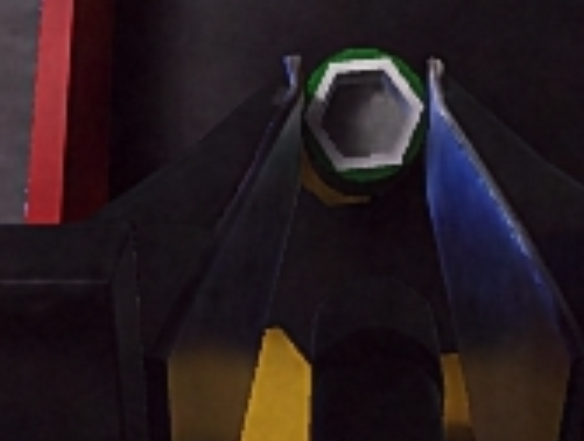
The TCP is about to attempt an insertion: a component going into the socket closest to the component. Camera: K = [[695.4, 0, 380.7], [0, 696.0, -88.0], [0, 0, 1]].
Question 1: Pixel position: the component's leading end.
(361, 137)
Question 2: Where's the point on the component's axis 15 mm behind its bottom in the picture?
(362, 122)
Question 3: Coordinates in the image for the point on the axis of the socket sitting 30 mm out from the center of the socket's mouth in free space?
(343, 124)
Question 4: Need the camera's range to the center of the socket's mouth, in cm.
15.1 cm
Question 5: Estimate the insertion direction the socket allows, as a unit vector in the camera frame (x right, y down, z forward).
[-0.03, 0.38, 0.92]
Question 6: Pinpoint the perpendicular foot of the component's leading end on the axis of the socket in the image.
(345, 136)
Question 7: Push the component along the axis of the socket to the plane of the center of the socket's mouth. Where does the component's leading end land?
(360, 140)
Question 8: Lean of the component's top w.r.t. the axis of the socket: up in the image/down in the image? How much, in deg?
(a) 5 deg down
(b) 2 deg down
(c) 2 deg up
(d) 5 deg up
d
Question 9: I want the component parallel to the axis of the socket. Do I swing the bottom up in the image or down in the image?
Up
